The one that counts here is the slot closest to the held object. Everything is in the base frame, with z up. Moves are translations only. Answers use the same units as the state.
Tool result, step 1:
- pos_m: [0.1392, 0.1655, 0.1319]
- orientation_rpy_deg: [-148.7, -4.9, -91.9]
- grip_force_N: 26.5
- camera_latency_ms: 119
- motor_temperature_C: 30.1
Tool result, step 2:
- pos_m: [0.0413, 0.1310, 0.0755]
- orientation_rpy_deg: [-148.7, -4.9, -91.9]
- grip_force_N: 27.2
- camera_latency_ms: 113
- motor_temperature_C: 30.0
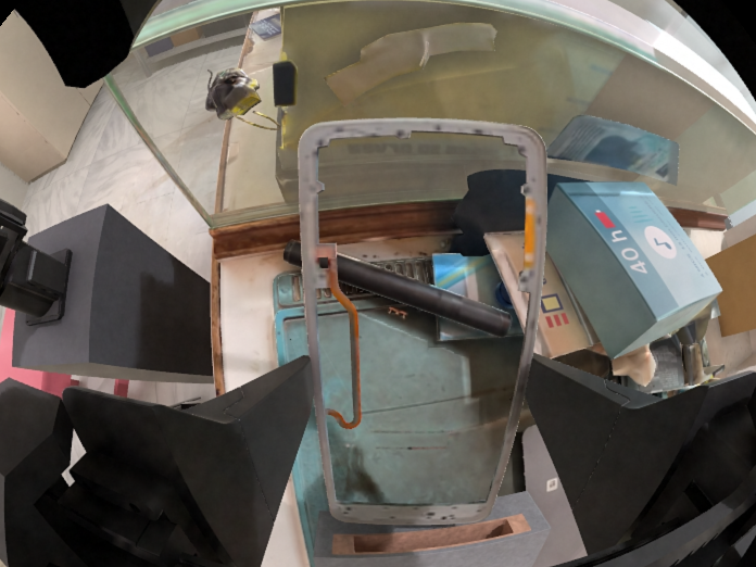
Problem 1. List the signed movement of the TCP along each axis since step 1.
[-0.0979, -0.0345, -0.0564]
